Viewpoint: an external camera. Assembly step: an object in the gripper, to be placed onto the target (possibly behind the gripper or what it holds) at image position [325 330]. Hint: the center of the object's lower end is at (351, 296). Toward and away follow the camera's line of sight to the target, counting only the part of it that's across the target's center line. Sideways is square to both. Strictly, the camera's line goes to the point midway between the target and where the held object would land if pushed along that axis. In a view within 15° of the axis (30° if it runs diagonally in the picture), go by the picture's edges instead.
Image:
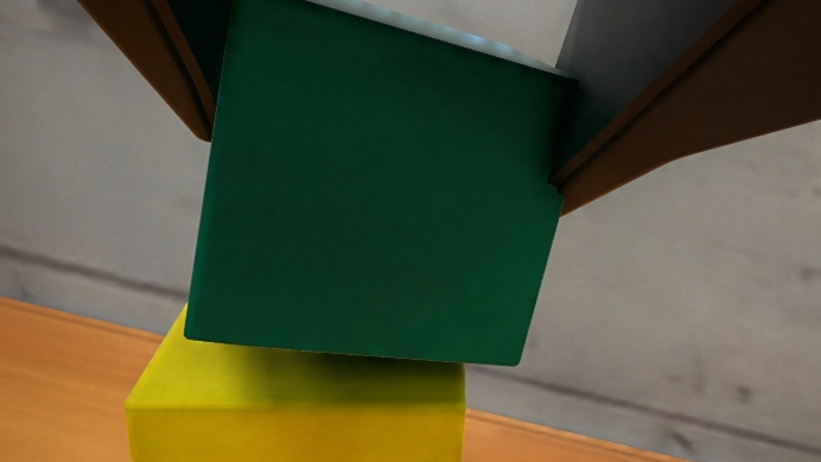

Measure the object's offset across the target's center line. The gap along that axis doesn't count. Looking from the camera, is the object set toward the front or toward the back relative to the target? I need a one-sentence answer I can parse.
It is set toward the front.

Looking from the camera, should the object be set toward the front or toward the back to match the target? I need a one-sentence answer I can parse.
It should be set toward the back.

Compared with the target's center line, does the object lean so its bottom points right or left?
Left

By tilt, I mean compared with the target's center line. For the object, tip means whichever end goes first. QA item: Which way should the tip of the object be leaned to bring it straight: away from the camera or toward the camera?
The tip should be leaned 5° away from the camera.

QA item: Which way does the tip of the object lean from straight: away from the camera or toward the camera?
The tip leans 5° toward the camera.

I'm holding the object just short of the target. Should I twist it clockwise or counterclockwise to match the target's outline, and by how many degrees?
Clockwise, 11 degrees.

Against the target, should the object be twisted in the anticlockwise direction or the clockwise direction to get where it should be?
clockwise

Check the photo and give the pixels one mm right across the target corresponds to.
10.1

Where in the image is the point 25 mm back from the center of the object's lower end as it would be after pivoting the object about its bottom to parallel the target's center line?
(355, 57)

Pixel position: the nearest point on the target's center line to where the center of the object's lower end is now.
(325, 287)

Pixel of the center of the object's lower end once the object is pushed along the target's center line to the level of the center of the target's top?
(351, 339)
